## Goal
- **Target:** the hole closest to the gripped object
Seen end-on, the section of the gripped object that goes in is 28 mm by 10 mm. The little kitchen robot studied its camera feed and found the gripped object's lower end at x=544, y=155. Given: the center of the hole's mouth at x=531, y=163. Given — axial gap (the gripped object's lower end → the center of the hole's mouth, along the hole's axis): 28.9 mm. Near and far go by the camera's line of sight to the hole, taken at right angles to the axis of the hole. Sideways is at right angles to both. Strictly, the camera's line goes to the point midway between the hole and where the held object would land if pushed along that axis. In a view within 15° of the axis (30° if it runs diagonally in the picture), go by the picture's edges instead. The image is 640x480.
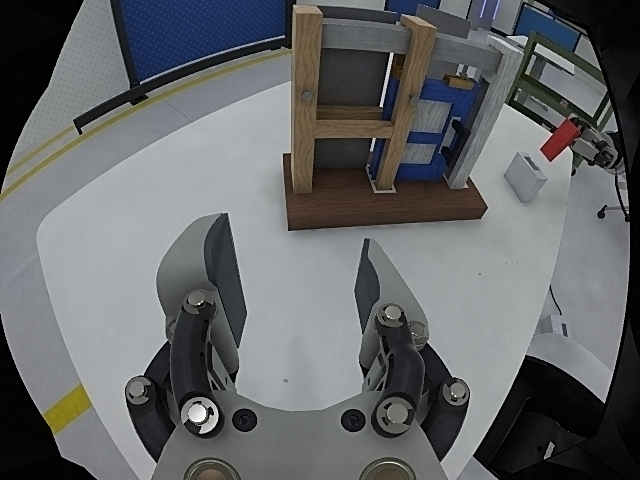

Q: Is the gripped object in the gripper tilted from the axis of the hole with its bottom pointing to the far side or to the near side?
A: Near side

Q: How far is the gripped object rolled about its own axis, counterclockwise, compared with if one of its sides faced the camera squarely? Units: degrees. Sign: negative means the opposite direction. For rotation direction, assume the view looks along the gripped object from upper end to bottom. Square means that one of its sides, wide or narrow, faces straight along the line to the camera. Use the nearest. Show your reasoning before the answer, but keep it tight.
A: Across its bottom, its midline runs from x=540, y=149 to x=549, y=162
Square to the camera, that would run from x=538, y=148 to x=551, y=162
So it's rolled about 32° clockwise
Answer: -32

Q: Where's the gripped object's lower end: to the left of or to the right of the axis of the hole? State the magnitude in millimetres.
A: 11.8 mm right

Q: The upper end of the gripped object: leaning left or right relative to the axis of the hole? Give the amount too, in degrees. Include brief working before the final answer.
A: Bottom at x=544, y=155
50 mm back along its center line: x=566, y=133
If it were straight, that would be at x=560, y=129
The difference has a component of 7.2 px right
At about 0.68 px/mm, that's 7.2 / 0.68 = 10.6 mm
Its upper end leans asin(10.6 / 50) = 12° that way, so its bottom points left
Answer: 12° right

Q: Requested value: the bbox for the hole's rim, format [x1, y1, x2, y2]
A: [523, 156, 539, 170]

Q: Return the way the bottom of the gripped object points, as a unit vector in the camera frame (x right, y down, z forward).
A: [-0.41, 0.57, 0.71]

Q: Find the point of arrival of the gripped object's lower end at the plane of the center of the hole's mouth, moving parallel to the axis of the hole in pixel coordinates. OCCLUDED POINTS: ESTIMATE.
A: x=536, y=169
